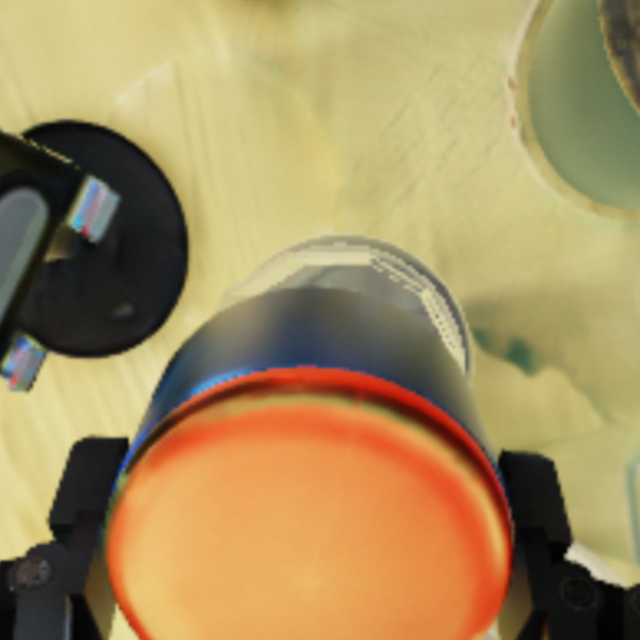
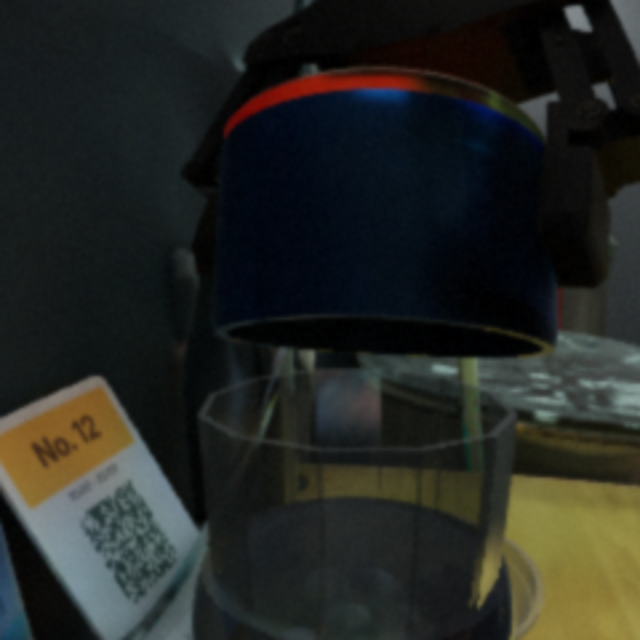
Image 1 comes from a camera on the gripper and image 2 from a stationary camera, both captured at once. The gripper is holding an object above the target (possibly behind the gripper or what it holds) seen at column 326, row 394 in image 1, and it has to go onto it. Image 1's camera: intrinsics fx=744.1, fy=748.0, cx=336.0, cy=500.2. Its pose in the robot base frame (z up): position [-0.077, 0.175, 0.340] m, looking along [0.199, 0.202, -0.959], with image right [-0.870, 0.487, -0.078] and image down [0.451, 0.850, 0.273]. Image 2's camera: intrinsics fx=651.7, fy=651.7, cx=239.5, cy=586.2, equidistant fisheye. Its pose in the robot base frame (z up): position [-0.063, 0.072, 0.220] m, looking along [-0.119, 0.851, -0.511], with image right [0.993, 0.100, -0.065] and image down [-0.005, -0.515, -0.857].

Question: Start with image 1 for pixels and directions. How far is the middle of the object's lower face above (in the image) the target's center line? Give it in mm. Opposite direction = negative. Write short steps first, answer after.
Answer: Leading end at x=314, y=449, target at x=326, y=394
Gap along the axis ≈ 9.8 mm
Pushed straight on, it lands at x=319, y=439
Its miss has a component of 44.4 px toward the bottom of the picture
Scale that way ≈ 4.89 px/mm
Offset = 44.4 / 4.89 = 9.1 mm
So: -9.1
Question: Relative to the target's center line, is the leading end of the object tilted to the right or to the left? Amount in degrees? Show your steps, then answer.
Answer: Leading end at x=314, y=449
30 mm back along its center line: x=311, y=535
If it were straight, that would be at x=294, y=489
The difference has a component of 15.5 px to the right
At about 6.35 px/mm, that's 15.5 / 6.35 = 2.4 mm
Its tail end leans asin(2.4 / 30) = 5° that way, so its leading end points to the left
So: Left, 5°
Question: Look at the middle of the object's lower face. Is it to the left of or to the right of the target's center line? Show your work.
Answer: Leading end at x=314, y=449, target at x=326, y=394
Gap along the axis ≈ 9.8 mm
Pushed straight on, it lands at x=319, y=439
Its miss has a component of 7.1 px to the left
Scale that way ≈ 4.88 px/mm
Offset = 7.1 / 4.88 = 1.5 mm
So: Left
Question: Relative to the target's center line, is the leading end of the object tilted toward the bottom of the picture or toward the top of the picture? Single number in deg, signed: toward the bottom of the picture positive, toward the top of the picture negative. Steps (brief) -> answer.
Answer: Leading end at x=314, y=449
30 mm back along its center line: x=311, y=535
If it were straight, that would be at x=294, y=489
The difference has a component of 47.7 px toward the bottom of the picture
At about 6.15 px/mm, that's 47.7 / 6.15 = 7.8 mm
Its tail end leans asin(7.8 / 30) = 15° that way, so its leading end points toward the top of the picture
So: -15
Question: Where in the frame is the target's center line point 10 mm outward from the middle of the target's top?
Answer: x=321, y=402
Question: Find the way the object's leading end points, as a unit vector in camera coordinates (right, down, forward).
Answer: [-0.01, -0.51, 0.86]
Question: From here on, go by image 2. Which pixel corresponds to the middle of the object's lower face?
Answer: x=384, y=340
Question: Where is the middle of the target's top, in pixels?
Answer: x=357, y=400
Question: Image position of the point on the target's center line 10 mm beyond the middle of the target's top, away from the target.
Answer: x=356, y=345
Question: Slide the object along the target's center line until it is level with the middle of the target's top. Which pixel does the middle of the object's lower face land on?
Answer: x=384, y=391
